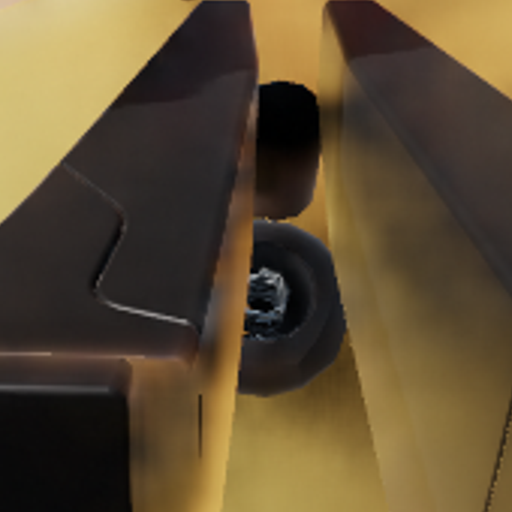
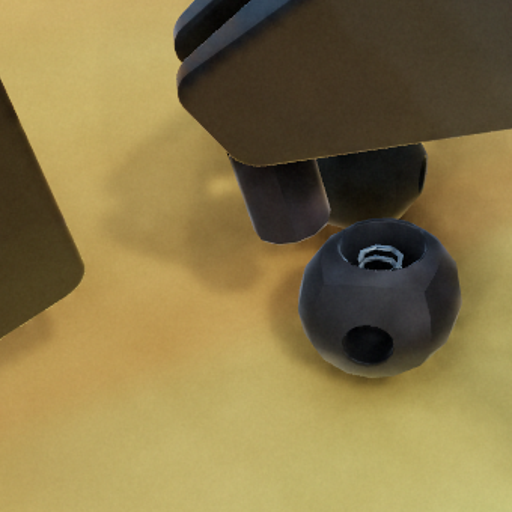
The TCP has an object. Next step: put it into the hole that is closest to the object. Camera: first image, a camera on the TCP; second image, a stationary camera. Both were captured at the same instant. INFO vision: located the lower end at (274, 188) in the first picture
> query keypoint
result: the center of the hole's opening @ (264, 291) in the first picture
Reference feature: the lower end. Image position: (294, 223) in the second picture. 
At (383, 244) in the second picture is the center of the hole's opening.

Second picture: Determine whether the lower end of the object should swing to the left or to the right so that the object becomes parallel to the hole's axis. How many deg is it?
13° left

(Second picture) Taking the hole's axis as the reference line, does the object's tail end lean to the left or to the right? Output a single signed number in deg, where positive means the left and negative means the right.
13
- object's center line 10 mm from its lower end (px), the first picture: (281, 129)
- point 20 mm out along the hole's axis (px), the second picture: (389, 84)
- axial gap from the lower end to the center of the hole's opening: 3 mm
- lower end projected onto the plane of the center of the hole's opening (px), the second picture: (294, 249)
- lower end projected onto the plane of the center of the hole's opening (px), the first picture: (272, 199)
